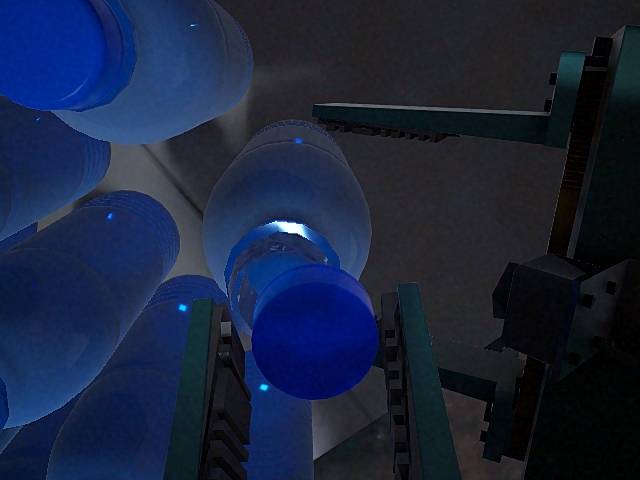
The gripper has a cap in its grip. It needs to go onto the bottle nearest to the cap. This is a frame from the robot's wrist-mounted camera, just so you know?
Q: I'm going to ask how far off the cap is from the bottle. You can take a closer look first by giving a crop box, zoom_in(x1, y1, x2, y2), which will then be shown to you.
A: zoom_in(220, 140, 500, 420)
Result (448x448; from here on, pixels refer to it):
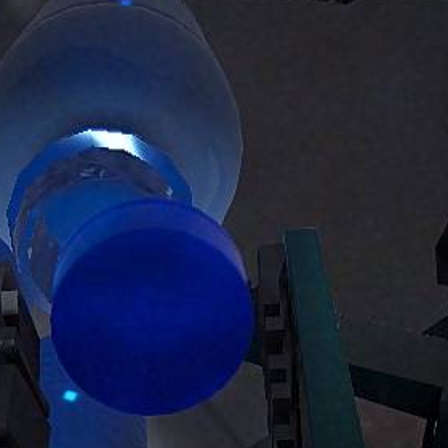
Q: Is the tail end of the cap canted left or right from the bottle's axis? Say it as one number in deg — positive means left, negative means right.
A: -1
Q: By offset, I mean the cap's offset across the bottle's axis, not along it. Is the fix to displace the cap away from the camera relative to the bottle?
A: No
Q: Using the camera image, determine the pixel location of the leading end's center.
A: (149,288)
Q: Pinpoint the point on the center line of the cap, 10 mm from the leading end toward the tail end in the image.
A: (152,317)
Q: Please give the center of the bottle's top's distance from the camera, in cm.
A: 13.9 cm
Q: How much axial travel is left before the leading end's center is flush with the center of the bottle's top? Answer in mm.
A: 1.0 mm
